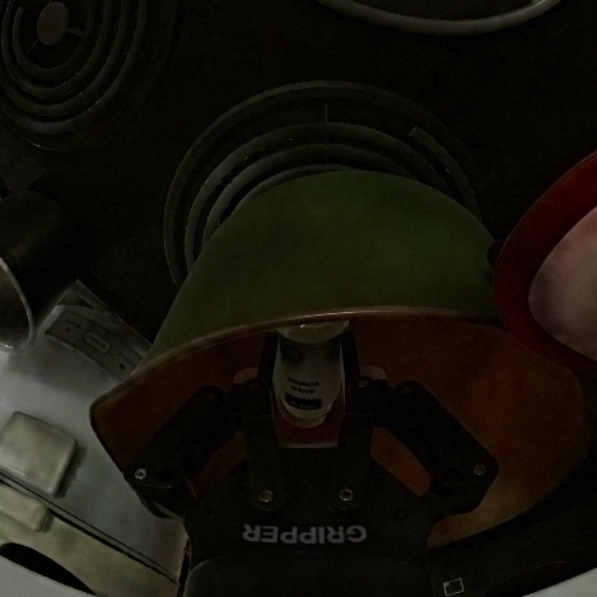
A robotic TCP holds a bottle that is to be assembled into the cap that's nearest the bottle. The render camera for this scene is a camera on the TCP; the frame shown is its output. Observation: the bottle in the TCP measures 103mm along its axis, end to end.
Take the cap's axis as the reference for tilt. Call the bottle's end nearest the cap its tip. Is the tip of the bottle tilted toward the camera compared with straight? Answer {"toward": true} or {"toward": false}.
{"toward": false}
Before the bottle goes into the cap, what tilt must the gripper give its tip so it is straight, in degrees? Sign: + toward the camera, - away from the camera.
+11°
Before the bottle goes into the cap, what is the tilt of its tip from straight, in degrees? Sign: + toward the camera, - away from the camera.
-11°
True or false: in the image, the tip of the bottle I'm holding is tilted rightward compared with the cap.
True
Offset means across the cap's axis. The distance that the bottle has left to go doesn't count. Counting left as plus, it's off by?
-1.8 mm
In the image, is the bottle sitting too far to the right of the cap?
Yes
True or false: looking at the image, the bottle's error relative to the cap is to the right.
True
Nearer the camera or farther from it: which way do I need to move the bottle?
Farther from it.
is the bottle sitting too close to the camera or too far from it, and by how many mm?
too close to the camera, 5.1 mm
